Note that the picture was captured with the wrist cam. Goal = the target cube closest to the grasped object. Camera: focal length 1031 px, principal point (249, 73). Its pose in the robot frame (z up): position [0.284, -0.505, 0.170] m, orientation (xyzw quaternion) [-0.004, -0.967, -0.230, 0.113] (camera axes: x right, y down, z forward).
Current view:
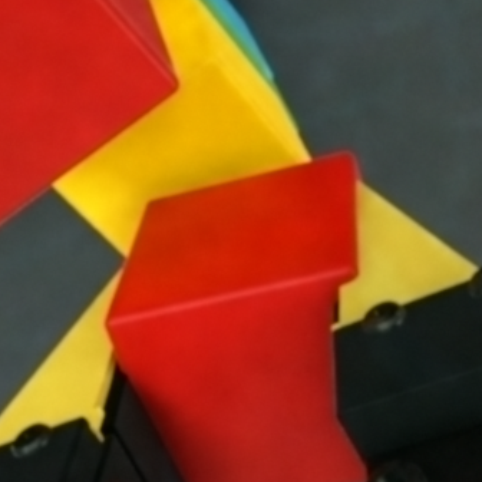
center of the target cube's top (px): (191, 185)
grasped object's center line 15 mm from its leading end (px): (271, 327)

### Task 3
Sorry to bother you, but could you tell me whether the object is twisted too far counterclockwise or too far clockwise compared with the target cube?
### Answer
Clockwise

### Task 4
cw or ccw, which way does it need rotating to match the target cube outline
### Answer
ccw

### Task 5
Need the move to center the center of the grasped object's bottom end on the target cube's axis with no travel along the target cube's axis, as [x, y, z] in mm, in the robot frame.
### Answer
[10.7, -7.5, 0.0]

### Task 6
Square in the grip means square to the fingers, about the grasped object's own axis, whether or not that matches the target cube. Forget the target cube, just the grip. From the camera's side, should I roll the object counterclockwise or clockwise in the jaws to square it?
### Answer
counterclockwise

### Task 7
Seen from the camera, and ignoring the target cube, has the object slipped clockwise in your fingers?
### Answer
Yes
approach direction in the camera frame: [-0.22, -0.44, 0.87]

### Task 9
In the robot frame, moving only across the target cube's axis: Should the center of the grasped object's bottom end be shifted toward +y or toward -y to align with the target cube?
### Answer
-y

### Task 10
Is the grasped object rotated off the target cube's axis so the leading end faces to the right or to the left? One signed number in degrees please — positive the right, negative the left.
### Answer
+15

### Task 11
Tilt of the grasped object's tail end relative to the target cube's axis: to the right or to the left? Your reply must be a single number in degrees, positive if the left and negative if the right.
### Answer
+15
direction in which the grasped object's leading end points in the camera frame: [0.08, -0.36, 0.93]

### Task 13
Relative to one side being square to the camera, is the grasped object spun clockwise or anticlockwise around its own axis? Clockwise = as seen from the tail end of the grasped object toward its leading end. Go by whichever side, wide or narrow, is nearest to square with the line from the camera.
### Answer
anticlockwise

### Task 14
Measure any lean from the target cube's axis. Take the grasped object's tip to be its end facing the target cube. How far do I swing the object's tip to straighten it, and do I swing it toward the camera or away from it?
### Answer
11°, toward the camera

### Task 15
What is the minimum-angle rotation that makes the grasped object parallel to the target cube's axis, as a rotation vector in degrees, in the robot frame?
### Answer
[-5, -18, 0]
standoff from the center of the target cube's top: 11 mm
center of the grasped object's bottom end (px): (277, 264)

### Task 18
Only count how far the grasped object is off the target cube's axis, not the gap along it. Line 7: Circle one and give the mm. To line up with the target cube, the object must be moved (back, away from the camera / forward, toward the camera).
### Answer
Forward, toward the camera, 10 mm
